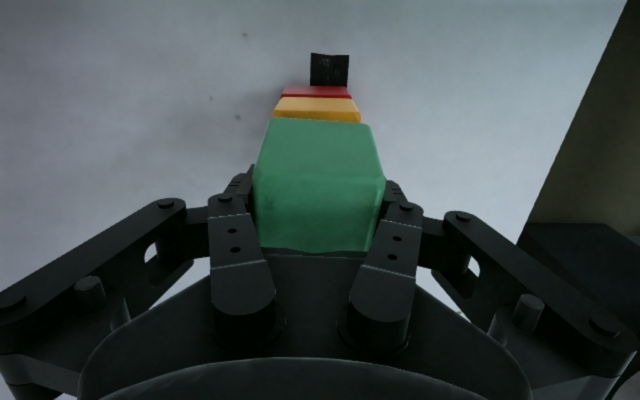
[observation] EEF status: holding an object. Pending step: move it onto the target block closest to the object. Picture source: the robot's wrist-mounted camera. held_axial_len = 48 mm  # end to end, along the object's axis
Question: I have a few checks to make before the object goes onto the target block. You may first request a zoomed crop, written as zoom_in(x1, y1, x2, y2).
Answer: zoom_in(230, 90, 410, 270)
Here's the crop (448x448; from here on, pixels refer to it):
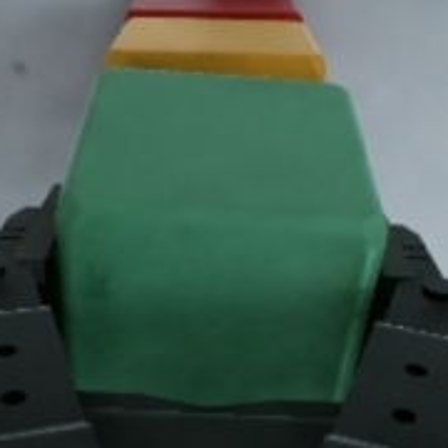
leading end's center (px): (216, 181)
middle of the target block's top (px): (213, 162)
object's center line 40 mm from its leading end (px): (213, 309)
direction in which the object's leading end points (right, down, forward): [0.00, -0.62, 0.78]
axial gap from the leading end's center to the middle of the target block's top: 17.6 mm
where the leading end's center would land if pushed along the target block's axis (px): (216, 154)
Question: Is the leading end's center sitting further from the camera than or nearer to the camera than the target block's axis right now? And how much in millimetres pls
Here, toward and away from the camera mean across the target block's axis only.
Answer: nearer, 2.0 mm
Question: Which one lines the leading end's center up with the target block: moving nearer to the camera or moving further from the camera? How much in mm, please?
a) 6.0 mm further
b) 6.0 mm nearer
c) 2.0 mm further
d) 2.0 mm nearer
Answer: c
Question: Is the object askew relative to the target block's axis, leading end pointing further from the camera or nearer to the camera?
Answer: nearer
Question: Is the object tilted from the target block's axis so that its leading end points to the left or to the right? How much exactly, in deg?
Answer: 0°
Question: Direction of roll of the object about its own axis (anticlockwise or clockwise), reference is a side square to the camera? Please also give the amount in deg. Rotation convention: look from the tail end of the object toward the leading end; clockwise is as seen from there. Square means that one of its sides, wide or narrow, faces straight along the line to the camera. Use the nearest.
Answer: clockwise, 3°
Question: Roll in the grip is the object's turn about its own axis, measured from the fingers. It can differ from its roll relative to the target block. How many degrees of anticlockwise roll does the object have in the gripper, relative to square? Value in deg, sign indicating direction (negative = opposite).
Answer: -2
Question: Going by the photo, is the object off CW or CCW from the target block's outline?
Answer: It's off 3° CW.
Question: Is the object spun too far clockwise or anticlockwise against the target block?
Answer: clockwise
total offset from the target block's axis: 2.1 mm
